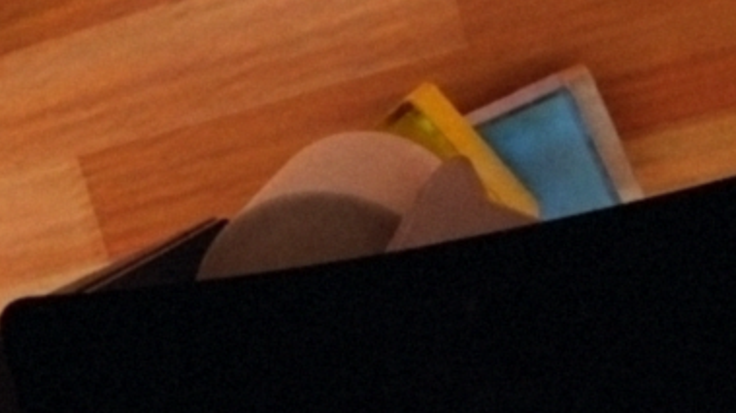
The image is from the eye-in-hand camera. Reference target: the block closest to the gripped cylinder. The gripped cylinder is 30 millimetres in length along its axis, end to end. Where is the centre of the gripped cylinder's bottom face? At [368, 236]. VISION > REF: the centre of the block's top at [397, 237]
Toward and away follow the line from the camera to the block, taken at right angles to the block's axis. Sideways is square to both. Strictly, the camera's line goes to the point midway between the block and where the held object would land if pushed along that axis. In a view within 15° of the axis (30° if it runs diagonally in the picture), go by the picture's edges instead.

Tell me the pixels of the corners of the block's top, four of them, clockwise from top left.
[260, 225], [407, 95], [544, 250], [388, 371]
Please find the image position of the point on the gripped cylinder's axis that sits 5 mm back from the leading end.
[362, 249]
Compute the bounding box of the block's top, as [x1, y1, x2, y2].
[260, 95, 544, 371]
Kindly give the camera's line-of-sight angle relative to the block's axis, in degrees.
17°
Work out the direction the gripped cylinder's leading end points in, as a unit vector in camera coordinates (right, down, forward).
[0.22, -0.24, 0.95]
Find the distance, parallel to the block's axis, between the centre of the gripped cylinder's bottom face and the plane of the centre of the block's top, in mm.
13.4 mm
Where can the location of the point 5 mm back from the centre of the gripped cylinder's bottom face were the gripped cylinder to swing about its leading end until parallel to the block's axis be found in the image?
[361, 246]
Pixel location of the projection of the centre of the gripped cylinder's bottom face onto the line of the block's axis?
[383, 262]
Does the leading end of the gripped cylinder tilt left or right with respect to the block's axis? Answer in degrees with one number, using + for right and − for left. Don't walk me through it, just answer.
-3
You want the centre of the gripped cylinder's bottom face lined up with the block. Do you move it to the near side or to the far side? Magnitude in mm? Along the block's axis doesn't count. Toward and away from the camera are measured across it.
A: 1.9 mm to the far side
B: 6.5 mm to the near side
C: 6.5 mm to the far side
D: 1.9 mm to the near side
A
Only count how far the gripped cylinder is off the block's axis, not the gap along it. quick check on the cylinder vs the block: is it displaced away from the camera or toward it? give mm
toward the camera, 1.9 mm
